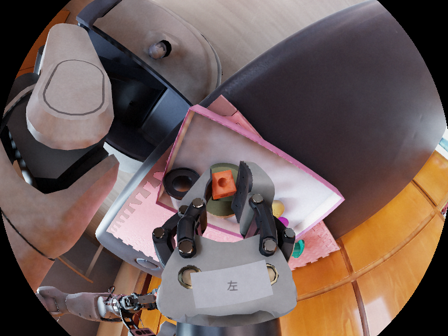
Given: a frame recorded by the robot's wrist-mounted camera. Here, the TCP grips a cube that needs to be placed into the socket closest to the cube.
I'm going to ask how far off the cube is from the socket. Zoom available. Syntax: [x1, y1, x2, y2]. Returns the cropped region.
[170, 140, 270, 240]
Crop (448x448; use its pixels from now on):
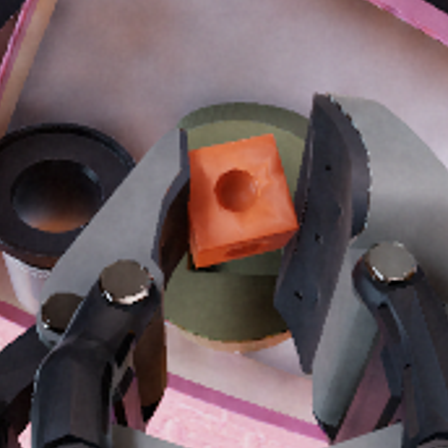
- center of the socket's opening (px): (236, 226)
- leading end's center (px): (229, 214)
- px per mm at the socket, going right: 4.1
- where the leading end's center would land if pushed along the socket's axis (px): (230, 234)
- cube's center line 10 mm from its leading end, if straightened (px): (228, 201)
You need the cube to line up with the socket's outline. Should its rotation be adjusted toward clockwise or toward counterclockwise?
It should be adjusted toward clockwise.
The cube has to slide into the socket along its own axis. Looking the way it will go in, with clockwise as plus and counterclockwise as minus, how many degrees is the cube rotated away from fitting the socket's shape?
-16.8°
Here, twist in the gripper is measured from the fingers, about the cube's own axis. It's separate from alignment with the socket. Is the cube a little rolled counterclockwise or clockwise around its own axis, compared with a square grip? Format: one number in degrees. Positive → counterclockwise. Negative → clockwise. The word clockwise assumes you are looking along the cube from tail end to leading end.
14.5
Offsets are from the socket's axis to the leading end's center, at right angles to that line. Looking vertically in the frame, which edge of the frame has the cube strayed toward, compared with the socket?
The bottom edge
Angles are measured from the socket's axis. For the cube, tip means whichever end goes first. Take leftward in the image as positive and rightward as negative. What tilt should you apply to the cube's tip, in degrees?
-5.8°
